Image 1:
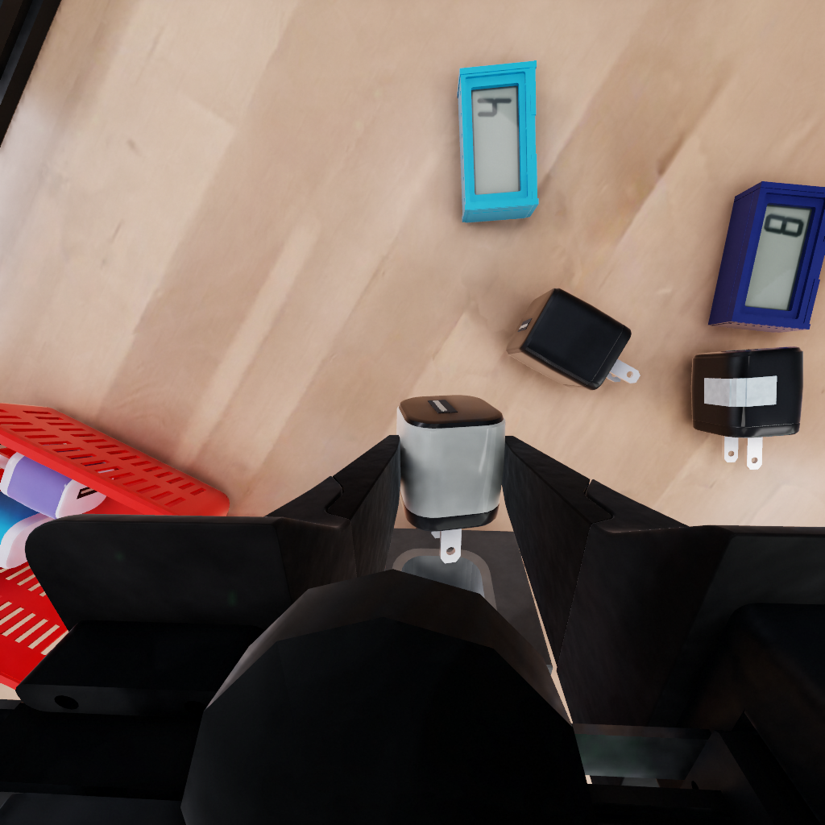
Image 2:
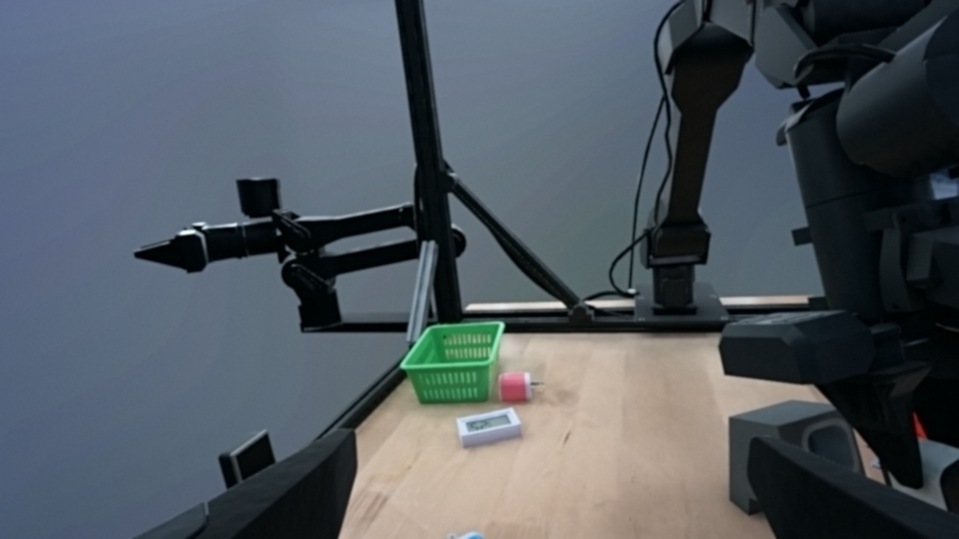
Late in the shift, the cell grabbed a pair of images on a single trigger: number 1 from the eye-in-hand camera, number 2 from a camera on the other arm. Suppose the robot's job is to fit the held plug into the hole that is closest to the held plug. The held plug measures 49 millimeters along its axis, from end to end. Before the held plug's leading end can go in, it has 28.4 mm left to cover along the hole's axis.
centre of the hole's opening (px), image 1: (441, 590)
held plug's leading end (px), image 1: (444, 548)
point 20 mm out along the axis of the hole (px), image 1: (443, 553)
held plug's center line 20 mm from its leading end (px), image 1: (446, 494)
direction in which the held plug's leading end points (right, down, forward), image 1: [0.00, 0.96, 0.29]
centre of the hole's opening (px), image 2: (830, 452)
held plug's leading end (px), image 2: (869, 452)
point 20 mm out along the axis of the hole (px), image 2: (859, 458)
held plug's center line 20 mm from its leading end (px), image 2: (905, 465)
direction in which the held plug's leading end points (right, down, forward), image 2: [-0.23, 0.00, 0.97]
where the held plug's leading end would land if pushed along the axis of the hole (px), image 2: (828, 444)
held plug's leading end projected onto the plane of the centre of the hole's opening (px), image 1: (441, 604)
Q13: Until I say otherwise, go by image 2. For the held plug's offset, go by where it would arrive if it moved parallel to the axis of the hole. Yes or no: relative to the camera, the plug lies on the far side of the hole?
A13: No
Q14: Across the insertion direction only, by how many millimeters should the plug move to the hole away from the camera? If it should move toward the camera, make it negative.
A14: +2 mm
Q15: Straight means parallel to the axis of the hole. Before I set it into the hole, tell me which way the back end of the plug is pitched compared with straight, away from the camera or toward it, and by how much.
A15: Away from the camera by 4.1°
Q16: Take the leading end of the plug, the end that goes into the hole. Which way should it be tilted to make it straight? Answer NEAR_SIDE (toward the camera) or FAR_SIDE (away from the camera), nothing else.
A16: FAR_SIDE
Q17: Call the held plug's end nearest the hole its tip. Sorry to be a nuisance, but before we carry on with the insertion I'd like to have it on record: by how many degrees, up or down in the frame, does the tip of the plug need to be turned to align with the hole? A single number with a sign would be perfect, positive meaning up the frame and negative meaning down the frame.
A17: -8.7°
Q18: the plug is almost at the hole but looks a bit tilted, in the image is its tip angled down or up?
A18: its tip is angled up.
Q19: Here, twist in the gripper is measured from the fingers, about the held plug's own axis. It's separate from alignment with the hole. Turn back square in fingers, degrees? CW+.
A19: +12.5°
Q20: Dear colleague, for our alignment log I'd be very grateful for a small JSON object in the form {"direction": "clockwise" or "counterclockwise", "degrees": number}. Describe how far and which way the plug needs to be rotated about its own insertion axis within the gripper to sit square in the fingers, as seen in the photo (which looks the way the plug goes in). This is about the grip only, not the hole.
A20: {"direction": "clockwise", "degrees": 12.5}
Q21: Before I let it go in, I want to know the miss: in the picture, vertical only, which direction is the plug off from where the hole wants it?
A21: Up
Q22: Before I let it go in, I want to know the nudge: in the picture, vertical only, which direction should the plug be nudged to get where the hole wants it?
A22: Down
